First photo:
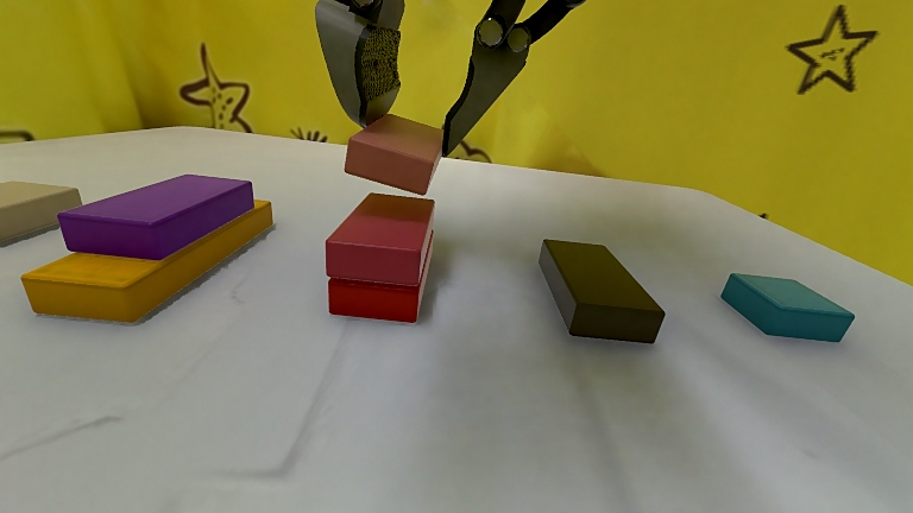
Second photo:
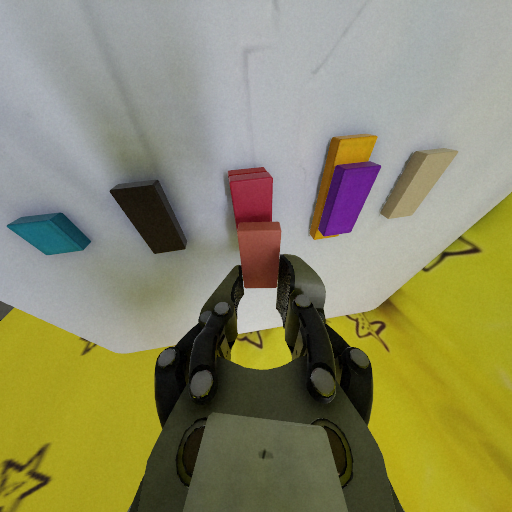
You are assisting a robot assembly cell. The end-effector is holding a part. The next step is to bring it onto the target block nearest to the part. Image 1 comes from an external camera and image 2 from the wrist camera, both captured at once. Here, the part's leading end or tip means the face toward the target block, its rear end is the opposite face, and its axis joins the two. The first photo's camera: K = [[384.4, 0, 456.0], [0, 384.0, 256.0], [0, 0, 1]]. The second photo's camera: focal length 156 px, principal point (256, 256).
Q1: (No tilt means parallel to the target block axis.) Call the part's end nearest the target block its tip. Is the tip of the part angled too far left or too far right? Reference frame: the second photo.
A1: Too far right
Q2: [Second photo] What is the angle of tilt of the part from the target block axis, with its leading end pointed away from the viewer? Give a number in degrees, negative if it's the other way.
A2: 6
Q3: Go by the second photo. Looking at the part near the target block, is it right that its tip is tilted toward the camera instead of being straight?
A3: No
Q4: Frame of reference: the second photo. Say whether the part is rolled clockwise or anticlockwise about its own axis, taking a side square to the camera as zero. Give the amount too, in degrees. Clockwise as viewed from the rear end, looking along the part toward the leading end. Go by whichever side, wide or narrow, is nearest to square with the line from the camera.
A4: 0°
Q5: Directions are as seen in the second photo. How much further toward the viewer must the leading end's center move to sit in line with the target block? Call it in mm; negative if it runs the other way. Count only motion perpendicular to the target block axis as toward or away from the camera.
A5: 24.0
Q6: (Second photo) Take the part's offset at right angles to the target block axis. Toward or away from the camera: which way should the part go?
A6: Toward the camera
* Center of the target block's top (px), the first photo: (390, 215)
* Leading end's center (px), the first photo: (400, 163)
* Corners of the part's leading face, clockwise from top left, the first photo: (342, 173), (382, 139), (441, 157), (425, 197)
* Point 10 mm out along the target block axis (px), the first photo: (391, 189)
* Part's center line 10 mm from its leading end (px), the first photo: (405, 140)
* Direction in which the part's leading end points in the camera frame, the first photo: [-0.28, 0.84, 0.46]
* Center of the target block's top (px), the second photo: (254, 219)
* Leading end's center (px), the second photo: (259, 253)
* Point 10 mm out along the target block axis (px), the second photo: (256, 226)
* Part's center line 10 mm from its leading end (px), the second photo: (259, 262)
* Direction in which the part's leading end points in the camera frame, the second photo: [0.01, -0.64, 0.77]
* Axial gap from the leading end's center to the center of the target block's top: 14.7 mm
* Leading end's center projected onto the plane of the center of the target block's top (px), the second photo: (256, 242)
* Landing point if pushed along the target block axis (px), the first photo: (398, 198)
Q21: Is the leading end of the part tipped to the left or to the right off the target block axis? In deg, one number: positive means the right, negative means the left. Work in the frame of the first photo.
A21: -9
